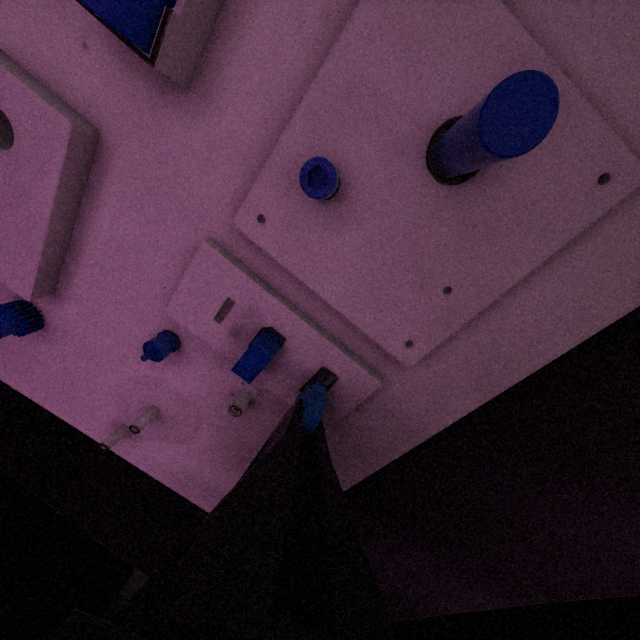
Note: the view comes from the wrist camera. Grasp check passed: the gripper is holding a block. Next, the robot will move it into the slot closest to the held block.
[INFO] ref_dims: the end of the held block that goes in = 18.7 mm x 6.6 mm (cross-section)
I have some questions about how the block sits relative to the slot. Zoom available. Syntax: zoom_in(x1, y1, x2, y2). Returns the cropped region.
zoom_in(270, 350, 370, 450)
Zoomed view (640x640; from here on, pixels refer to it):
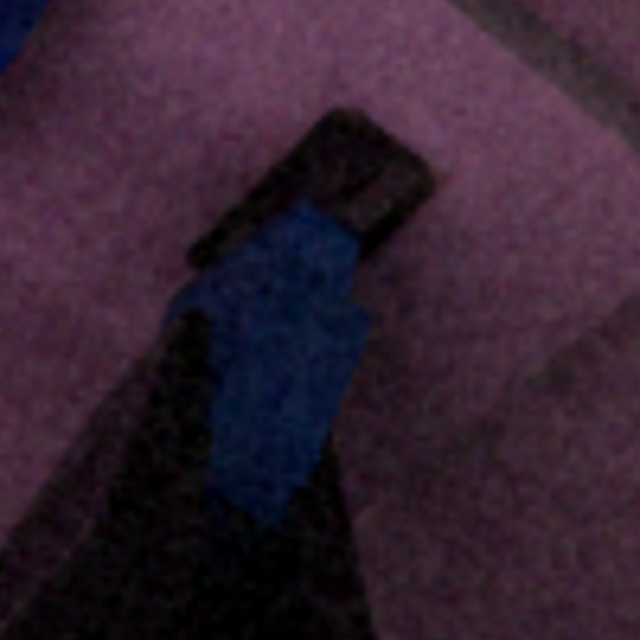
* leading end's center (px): [264, 264]
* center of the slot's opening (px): [310, 221]
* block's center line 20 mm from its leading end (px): [211, 459]
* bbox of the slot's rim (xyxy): [202, 120, 424, 315]
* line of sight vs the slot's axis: 38 degrees
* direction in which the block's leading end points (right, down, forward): [0.17, -0.50, 0.85]
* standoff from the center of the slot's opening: 5 mm
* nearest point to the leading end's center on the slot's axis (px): [300, 259]

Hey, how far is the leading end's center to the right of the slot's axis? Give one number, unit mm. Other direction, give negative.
-3

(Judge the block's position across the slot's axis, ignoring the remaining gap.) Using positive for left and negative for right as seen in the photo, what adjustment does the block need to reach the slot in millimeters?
-3 mm

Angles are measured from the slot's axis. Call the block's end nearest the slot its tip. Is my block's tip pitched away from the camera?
No.

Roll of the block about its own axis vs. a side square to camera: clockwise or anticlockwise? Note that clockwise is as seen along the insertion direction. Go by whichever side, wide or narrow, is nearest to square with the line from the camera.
clockwise

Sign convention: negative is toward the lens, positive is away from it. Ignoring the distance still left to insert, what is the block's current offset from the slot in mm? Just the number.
2
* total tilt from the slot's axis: 6 degrees
